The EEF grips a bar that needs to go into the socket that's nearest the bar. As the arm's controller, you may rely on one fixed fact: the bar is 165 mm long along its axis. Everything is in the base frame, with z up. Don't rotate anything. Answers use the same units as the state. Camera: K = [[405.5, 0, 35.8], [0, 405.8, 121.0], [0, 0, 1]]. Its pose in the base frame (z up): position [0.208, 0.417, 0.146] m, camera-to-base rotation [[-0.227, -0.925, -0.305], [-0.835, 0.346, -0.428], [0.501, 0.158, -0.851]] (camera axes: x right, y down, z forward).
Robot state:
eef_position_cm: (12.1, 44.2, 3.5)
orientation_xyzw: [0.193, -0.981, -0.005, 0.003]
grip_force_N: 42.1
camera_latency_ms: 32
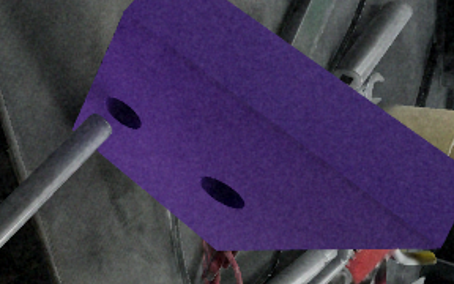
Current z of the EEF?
3.5
